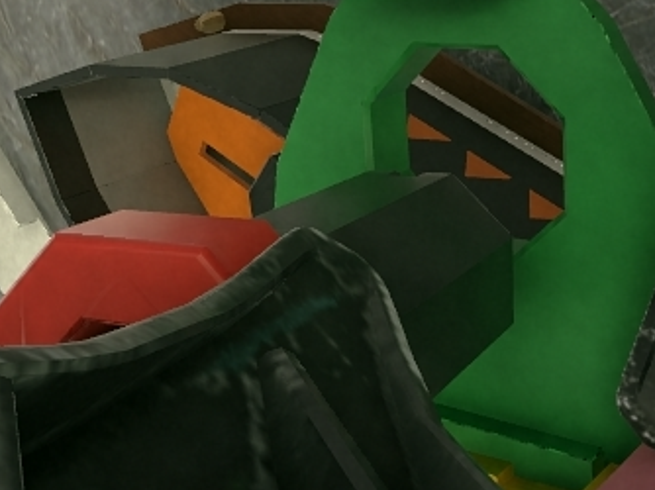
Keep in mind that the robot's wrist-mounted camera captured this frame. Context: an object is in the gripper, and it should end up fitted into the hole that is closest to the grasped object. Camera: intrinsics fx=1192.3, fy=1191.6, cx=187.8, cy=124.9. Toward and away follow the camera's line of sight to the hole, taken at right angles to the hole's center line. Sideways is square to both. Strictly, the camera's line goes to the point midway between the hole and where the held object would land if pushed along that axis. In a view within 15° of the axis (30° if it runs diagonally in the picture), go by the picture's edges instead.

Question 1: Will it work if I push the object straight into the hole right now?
Not yet. Tilt the object's rear end 13° farther from the camera, pivoting on its leading end. Shift the object 16.6 mm up in the image and 12.9 mm closer to the camera. Then guide it straight in.
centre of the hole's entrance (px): (459, 156)
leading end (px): (419, 267)
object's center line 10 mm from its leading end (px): (401, 278)
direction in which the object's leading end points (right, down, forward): [0.52, -0.13, 0.85]
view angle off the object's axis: 25°

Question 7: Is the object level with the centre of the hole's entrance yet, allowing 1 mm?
no
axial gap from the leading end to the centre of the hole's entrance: 12.7 mm
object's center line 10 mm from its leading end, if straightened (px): (392, 281)
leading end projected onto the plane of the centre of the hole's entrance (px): (451, 249)
